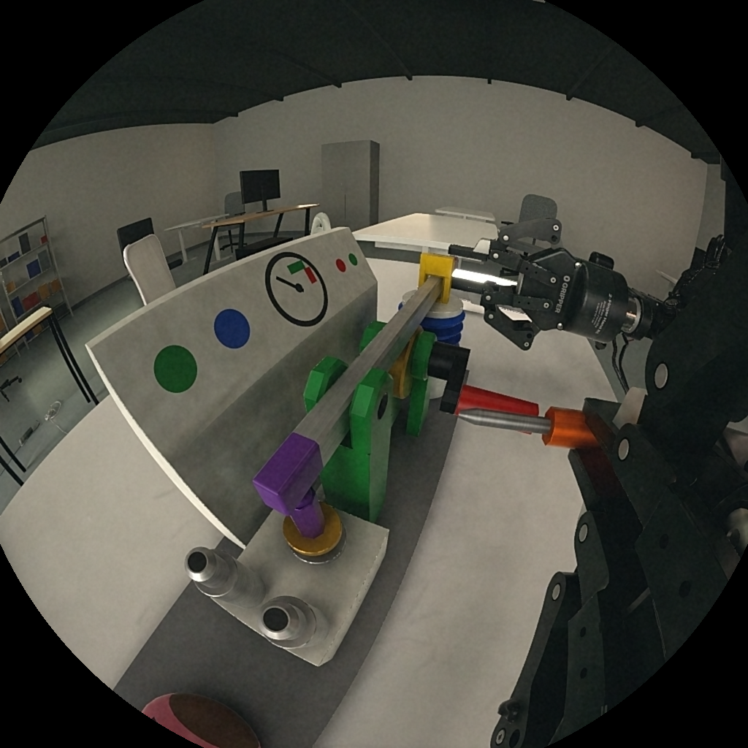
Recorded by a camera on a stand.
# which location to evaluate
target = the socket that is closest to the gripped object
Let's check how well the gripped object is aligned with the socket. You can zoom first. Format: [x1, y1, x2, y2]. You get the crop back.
[340, 310, 530, 500]
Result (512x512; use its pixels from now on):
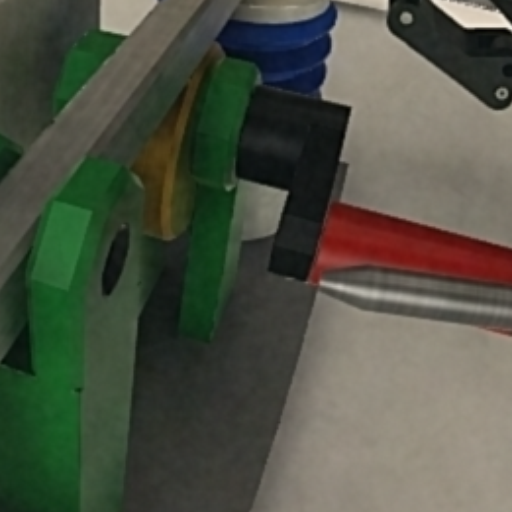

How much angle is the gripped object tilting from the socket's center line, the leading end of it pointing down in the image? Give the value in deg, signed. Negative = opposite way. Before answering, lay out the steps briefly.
Leading end at (319,280)
20 mm back along its center line: (468,301)
If it were straight, that would be at (464,320)
The difference has a component of 19.5 px up in the image
At about 7.85 px/mm, that's 19.5 / 7.85 = 2.5 mm
Its tail end leans asin(2.5 / 20) = 7° that way, so its leading end points down in the image
=> 7

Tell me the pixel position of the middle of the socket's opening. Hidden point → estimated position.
(115,260)

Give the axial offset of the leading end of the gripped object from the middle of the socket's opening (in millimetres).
26.5

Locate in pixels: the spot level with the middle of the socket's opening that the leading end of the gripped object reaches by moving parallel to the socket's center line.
(128,225)
